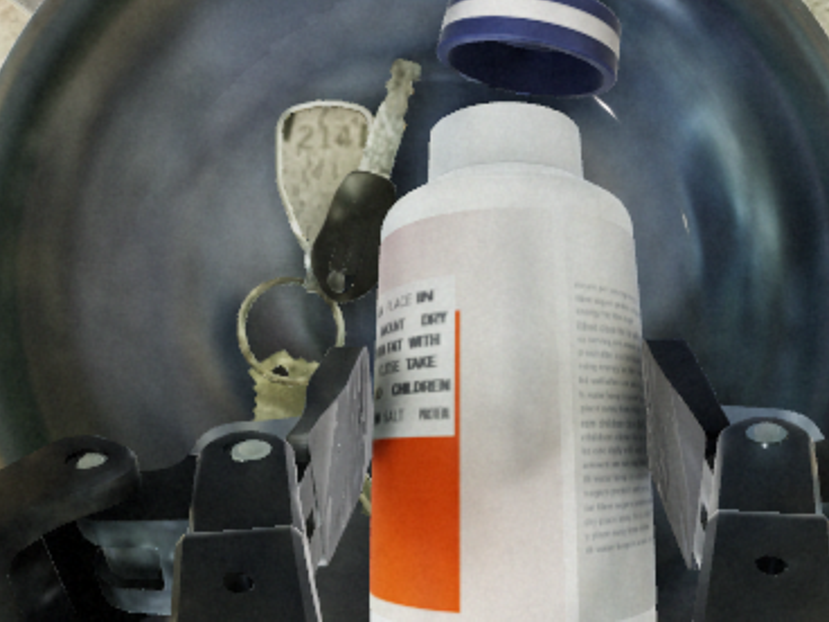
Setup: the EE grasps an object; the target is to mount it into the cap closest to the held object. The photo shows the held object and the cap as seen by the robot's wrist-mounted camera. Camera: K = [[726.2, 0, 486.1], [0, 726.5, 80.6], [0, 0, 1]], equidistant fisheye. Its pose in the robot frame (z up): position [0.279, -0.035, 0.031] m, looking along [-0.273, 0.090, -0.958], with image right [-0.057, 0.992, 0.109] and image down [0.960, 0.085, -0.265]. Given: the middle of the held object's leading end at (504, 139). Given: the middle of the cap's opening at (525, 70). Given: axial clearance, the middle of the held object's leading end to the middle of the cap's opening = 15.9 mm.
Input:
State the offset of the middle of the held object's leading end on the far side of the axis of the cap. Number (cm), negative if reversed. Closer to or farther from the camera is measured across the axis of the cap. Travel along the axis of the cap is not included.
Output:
-0.03

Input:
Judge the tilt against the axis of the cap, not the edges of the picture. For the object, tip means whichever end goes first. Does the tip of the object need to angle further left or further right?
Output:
Further right

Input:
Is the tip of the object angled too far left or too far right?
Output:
Too far left

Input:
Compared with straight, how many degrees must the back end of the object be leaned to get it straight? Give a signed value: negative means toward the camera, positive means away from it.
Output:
+16°

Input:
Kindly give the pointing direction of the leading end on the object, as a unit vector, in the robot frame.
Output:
[-0.96, -0.03, -0.28]

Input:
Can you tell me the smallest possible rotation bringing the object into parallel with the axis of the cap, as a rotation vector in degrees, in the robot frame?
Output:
[2, 16, -9]
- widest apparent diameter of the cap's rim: 160 px
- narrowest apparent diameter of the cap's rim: 49 px
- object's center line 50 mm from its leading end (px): (509, 377)
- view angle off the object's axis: 63°
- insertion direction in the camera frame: [0.17, -0.94, 0.28]
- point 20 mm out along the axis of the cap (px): (510, 160)
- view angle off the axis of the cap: 72°
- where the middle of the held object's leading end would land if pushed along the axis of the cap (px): (517, 68)
